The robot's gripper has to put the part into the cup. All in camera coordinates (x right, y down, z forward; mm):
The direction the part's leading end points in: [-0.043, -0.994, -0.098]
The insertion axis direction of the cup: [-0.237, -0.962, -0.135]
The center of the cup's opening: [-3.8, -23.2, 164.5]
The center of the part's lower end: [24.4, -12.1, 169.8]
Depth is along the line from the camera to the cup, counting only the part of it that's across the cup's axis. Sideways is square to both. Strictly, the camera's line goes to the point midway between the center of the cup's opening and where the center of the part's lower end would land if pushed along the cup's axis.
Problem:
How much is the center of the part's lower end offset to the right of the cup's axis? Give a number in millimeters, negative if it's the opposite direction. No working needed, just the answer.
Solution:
+24
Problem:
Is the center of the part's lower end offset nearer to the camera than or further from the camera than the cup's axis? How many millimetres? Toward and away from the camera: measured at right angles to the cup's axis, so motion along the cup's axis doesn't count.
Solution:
Further, 5 mm
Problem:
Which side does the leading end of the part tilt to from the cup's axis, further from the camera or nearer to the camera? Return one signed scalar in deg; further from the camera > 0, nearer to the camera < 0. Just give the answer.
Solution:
+3
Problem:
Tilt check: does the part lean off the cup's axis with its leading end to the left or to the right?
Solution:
Right
